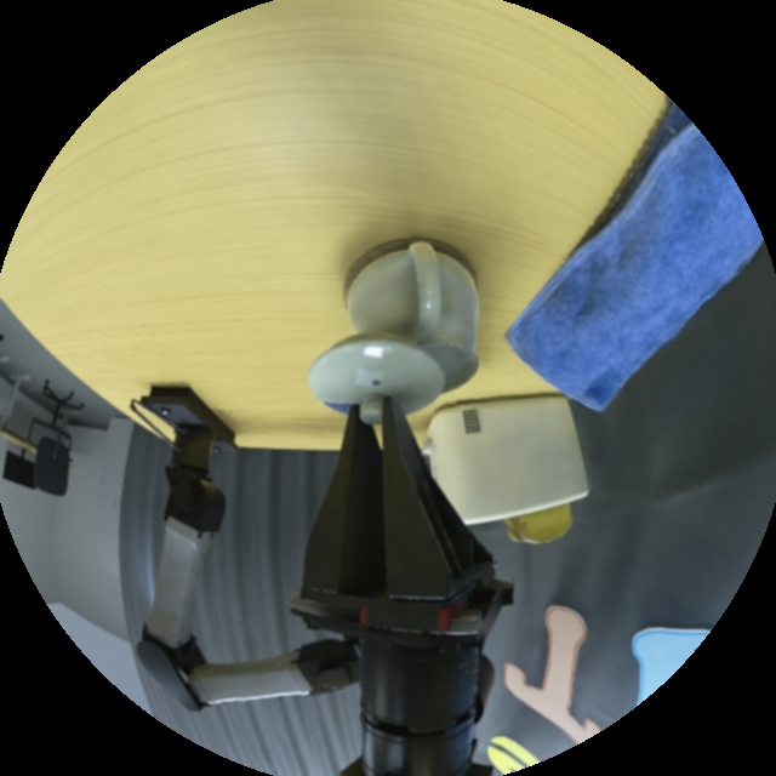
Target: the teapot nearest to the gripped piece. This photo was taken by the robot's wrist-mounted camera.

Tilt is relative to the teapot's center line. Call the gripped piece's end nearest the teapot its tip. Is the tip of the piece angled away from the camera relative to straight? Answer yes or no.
yes

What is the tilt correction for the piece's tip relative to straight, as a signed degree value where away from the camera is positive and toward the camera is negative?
-6.4°

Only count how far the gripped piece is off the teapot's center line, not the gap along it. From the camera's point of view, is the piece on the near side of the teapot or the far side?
The near side.

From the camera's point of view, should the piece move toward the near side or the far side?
Toward the far side.

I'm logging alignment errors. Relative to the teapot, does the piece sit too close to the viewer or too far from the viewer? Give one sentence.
It sits too close to the viewer.

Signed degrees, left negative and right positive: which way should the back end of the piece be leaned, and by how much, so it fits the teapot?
+3.1°

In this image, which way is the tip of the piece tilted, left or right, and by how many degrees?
Right, 3.1 degrees

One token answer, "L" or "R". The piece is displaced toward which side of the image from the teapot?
L
